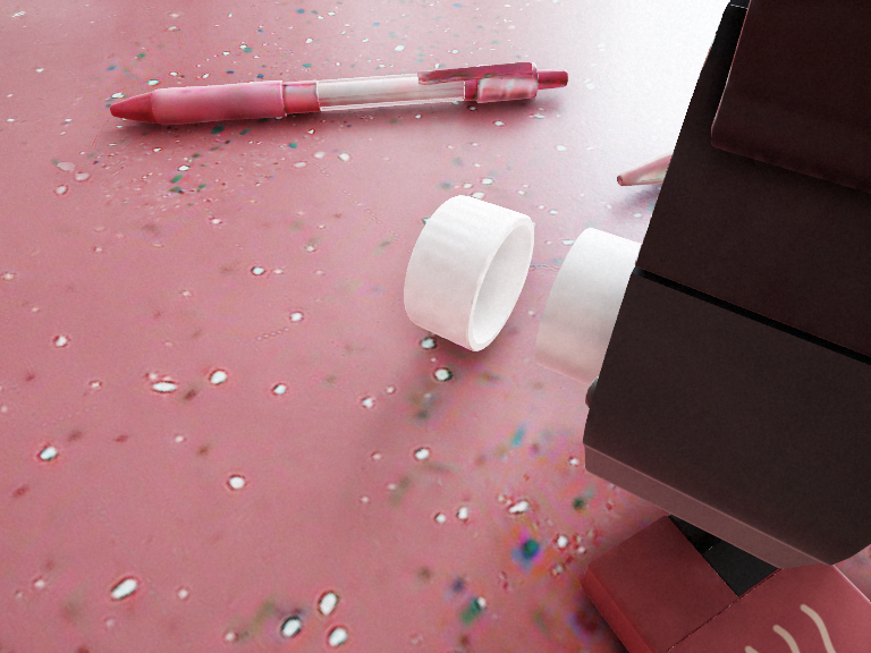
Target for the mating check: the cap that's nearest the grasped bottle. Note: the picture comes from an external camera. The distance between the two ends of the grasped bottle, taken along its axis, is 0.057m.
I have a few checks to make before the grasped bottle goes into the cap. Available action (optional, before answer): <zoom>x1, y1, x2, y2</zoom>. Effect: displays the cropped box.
<zoom>440, 60, 780, 400</zoom>
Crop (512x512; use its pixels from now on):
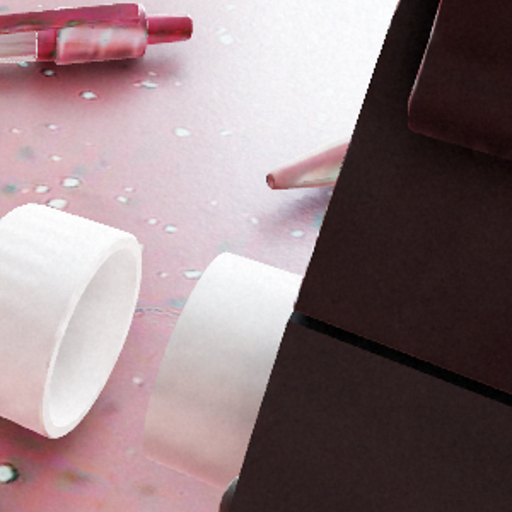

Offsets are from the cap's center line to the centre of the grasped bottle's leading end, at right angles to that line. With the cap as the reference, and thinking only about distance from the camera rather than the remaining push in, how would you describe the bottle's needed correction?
Further from the camera

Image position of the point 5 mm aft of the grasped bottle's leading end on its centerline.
x=229, y=372

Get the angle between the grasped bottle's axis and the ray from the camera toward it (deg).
78

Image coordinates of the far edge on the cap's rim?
x=118, y=347

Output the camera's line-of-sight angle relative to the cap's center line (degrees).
73

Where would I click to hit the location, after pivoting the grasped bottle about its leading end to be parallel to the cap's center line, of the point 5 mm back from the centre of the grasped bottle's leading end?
x=228, y=372

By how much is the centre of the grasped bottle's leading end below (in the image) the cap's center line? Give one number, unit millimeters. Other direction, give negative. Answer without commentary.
-2.2

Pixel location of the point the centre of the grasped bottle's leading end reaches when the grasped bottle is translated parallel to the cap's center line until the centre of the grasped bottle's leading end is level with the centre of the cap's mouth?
x=67, y=310

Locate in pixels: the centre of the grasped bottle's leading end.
x=189, y=357

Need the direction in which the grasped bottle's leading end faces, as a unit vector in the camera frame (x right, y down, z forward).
[-0.86, -0.36, 0.36]

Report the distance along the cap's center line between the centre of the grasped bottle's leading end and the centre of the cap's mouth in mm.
16.5 mm
